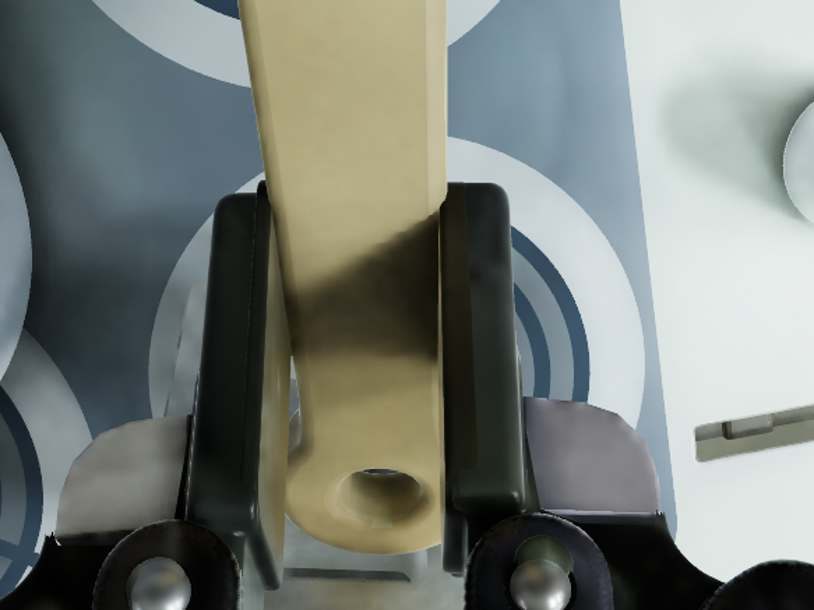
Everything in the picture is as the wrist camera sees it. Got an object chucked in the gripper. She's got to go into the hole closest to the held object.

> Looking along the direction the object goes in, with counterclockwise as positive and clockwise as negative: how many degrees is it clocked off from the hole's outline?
-2°
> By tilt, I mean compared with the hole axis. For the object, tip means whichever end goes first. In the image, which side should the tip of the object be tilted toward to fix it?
Left
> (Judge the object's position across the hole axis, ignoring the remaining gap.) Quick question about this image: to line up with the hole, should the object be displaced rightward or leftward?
It should be displaced leftward.
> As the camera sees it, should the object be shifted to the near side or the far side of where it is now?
the near side
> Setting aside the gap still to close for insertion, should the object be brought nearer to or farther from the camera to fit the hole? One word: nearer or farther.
nearer
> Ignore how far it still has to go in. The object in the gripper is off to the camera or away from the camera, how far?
Away from the camera, 1 mm.
